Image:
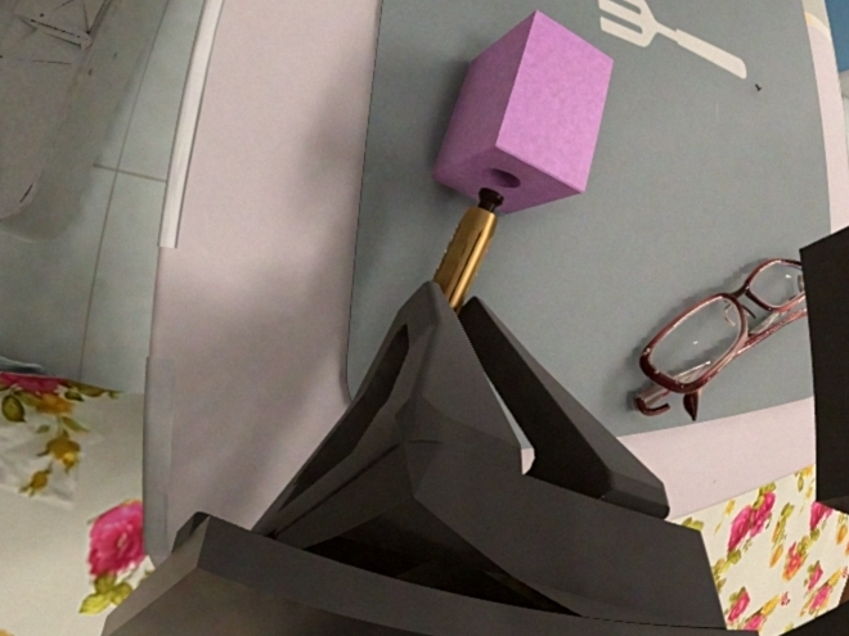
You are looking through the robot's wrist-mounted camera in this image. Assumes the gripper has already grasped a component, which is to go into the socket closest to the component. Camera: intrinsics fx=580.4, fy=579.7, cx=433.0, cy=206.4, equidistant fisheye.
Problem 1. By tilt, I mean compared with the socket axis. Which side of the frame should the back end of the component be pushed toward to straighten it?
Right

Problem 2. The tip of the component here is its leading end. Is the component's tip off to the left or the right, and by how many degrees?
The right, 7°

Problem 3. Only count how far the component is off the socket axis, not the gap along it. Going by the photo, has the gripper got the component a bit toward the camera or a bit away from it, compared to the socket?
A bit toward the camera, 1.9 mm.

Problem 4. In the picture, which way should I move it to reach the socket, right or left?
right
